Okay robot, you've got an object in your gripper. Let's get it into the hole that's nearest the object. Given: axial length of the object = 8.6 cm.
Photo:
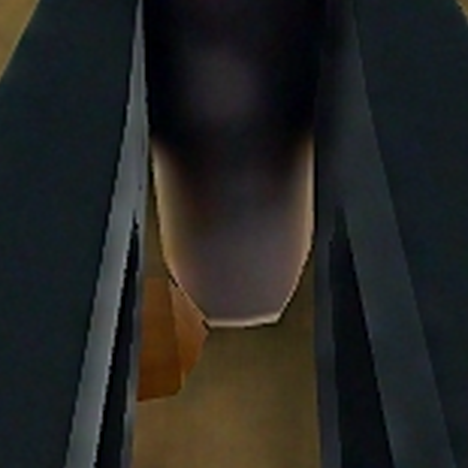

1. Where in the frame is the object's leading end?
[238, 276]
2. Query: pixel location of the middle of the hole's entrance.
[137, 338]
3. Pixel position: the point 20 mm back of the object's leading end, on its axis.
[235, 126]
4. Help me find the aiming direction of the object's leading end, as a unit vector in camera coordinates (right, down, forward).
[0.01, 0.65, 0.76]
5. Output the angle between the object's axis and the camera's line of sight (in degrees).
26
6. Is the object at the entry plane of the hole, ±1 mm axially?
No
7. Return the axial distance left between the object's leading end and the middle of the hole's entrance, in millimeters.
11.0
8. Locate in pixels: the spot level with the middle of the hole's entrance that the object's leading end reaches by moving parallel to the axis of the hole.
[240, 340]
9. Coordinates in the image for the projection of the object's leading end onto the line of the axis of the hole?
[126, 274]
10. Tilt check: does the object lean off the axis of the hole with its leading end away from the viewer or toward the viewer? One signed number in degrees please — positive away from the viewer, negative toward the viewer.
0
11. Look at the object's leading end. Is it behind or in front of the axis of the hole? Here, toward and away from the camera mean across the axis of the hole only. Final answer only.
In front
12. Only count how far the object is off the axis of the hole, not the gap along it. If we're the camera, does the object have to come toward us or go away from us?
away from us
